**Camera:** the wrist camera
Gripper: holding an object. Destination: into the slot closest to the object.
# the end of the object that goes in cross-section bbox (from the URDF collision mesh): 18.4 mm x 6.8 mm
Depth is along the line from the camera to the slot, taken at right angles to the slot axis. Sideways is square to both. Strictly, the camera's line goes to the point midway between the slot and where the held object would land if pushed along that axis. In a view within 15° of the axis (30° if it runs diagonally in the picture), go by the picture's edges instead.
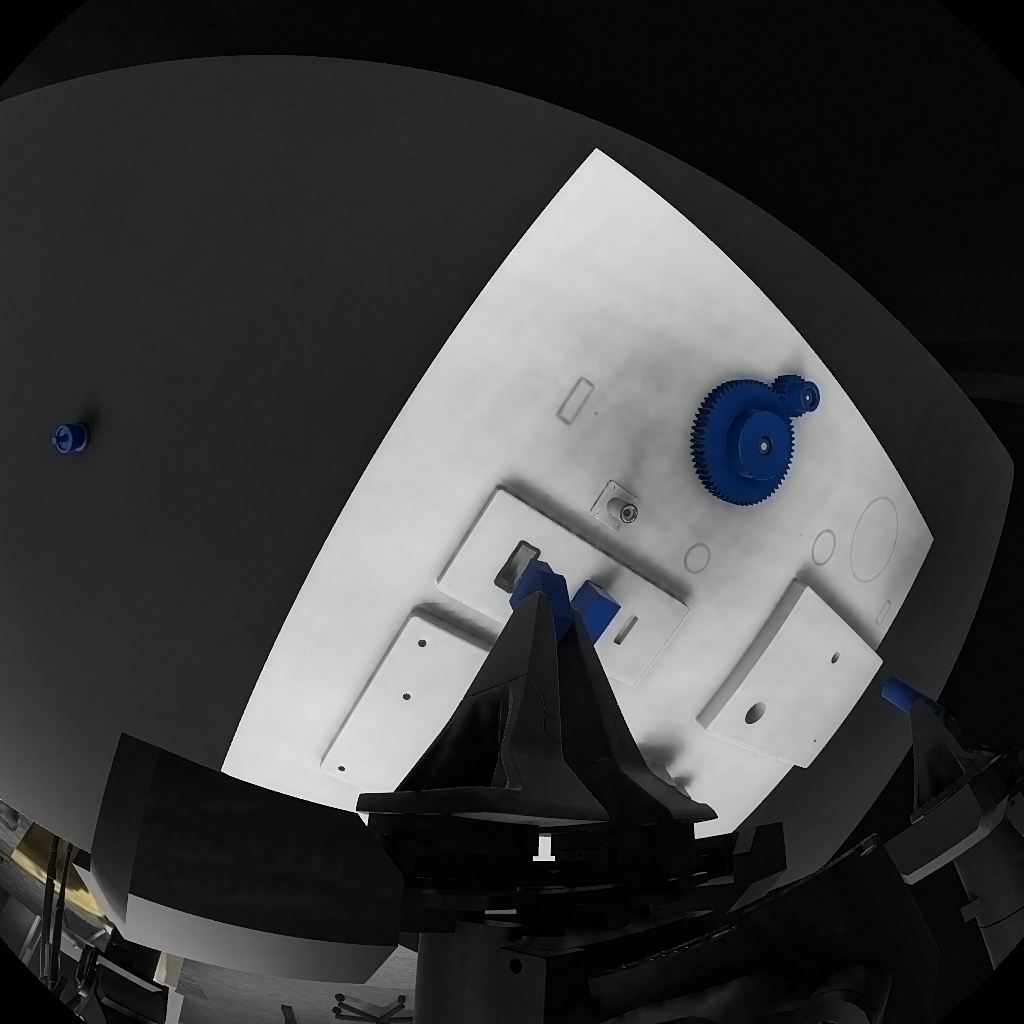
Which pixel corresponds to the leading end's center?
(528, 582)

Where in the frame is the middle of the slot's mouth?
(517, 567)

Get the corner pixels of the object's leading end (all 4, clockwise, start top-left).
(531, 558), (547, 562), (525, 605), (508, 601)

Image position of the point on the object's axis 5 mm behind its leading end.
(532, 590)

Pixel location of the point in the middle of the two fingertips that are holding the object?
(544, 604)

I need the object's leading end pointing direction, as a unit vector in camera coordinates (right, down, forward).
[-0.26, -0.41, 0.87]

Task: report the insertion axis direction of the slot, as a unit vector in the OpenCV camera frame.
[-0.18, -0.22, 0.96]

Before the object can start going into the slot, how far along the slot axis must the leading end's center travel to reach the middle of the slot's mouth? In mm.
35.1 mm

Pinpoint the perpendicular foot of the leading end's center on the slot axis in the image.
(536, 600)

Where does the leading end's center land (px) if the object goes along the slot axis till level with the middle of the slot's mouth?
(509, 552)

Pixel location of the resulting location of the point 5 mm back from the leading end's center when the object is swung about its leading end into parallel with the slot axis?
(531, 587)

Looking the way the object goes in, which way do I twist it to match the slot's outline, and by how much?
Clockwise, 11.2°

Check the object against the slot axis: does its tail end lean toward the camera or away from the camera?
Away

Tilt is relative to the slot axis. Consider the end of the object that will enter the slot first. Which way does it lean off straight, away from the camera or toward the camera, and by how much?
Toward the camera, 12.9°

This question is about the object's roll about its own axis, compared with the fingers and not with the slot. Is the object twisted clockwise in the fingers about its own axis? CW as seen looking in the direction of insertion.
No

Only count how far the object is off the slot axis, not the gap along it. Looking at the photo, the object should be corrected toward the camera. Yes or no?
No

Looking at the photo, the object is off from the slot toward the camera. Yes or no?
Yes
